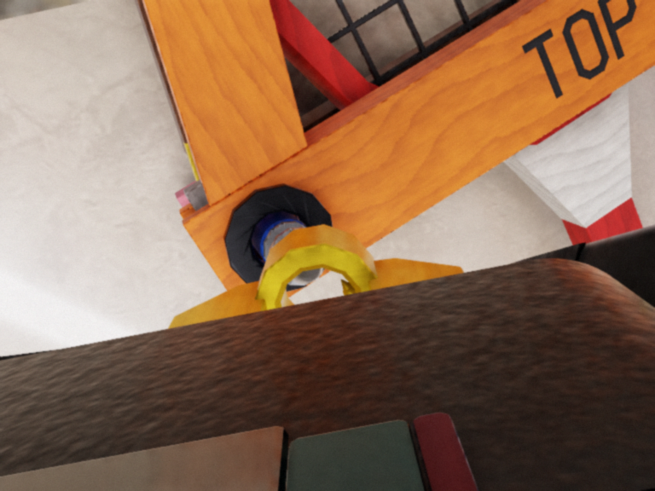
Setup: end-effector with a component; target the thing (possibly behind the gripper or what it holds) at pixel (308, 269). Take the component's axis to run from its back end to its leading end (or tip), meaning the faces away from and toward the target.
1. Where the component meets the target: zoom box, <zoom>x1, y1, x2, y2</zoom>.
<zoom>240, 180, 430, 370</zoom>
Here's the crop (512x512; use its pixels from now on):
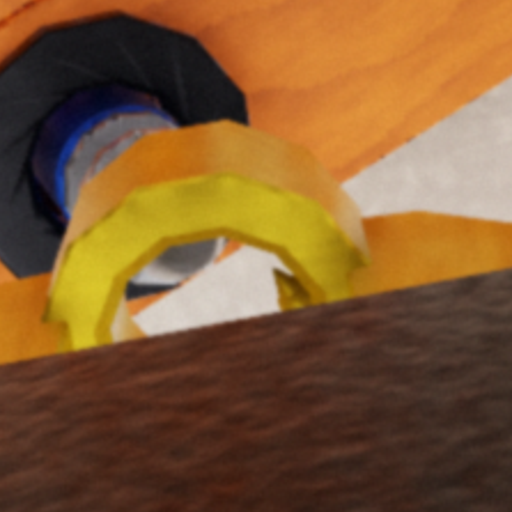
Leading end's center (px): (214,271)
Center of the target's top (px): (185,242)
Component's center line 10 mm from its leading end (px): (215,320)
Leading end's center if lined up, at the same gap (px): (216,277)
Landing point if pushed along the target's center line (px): (183,237)

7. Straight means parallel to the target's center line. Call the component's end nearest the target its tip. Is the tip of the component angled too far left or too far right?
Too far right

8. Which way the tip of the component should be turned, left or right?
It should be turned to the left.

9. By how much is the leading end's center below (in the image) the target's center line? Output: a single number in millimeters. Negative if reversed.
-0.4

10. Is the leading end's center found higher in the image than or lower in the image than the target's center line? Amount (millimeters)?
Higher, 0.4 mm
